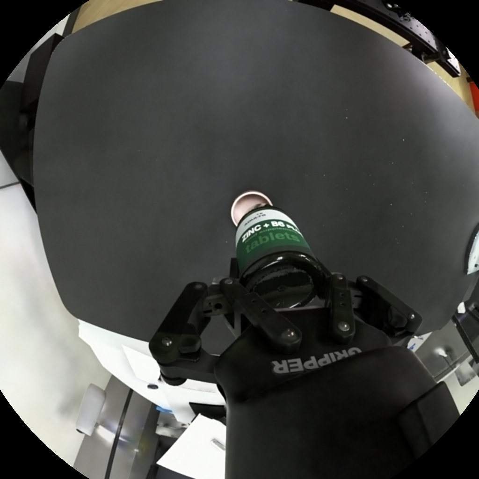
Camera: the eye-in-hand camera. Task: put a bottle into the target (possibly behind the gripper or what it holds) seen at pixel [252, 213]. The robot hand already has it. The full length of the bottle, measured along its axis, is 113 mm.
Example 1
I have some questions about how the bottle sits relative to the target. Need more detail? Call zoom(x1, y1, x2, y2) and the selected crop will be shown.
zoom(190, 180, 340, 330)
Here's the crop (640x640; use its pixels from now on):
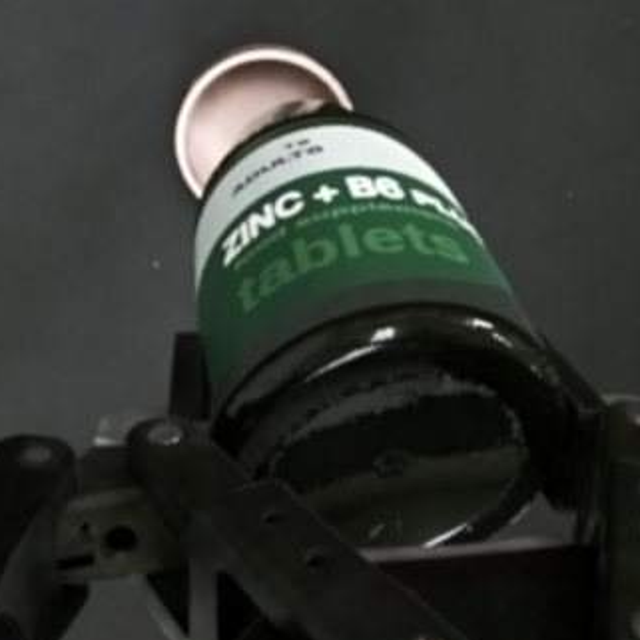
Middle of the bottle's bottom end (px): (305, 180)
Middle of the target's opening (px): (267, 140)
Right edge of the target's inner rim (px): (350, 141)
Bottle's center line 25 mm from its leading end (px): (319, 223)
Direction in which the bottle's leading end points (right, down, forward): [-0.04, -0.51, 0.86]
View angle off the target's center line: 13.8°
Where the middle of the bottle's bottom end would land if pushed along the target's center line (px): (301, 165)
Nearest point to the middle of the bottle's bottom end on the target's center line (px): (269, 153)
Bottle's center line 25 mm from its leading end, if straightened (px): (315, 208)
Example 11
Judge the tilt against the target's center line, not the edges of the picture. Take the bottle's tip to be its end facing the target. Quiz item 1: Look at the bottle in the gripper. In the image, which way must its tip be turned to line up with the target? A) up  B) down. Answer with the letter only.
B
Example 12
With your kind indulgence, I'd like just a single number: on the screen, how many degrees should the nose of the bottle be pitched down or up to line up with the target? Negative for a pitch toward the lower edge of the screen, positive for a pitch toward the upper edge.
-9.5°
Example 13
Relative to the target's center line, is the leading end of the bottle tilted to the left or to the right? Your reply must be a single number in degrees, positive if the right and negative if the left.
-3.1
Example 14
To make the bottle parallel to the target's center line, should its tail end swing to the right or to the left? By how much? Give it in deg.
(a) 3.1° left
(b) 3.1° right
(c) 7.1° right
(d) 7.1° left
a
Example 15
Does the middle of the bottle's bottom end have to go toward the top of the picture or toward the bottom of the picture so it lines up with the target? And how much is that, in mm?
7.5 mm up
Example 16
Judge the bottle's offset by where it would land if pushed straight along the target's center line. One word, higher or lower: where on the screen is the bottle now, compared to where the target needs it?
lower
